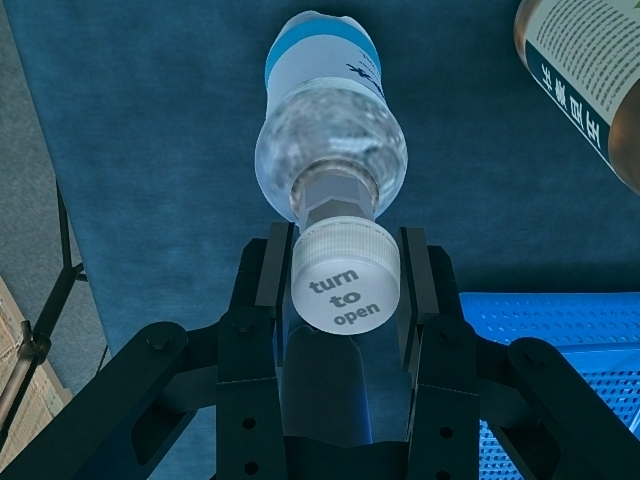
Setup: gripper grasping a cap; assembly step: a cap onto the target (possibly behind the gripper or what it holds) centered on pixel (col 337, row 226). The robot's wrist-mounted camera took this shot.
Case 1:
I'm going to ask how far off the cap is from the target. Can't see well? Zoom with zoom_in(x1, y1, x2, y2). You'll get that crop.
zoom_in(180, 80, 430, 330)
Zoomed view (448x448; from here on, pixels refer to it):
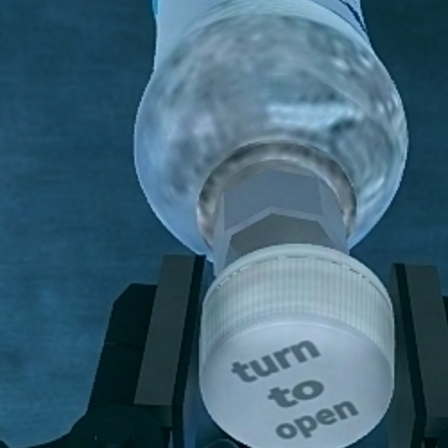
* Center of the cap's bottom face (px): x=296, y=321
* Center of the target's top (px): x=282, y=262
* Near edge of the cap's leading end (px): x=289, y=242
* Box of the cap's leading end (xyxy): [201, 242, 393, 392]
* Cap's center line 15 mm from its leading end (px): x=296, y=383
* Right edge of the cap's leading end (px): x=393, y=316
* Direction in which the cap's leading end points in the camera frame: [0.04, -0.60, 0.80]
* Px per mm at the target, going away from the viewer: 4.3
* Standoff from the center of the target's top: 28.4 mm
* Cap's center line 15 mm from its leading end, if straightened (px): x=303, y=383
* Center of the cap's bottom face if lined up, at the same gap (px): x=291, y=361
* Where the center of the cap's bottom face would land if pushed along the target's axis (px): x=286, y=225

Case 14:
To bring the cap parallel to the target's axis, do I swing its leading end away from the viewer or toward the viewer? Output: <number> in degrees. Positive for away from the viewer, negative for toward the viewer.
0.0

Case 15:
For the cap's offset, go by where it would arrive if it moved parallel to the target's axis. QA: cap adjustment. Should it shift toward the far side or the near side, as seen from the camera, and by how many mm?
Far side, 8.2 mm

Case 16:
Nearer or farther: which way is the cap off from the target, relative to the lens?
Nearer

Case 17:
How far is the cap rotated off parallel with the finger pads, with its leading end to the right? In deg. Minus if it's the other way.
0.1

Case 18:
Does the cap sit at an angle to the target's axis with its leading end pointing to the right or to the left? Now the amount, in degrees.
Right, 4.2°

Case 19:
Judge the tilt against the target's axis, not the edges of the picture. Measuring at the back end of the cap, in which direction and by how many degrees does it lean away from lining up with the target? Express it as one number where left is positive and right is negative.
+4.2°
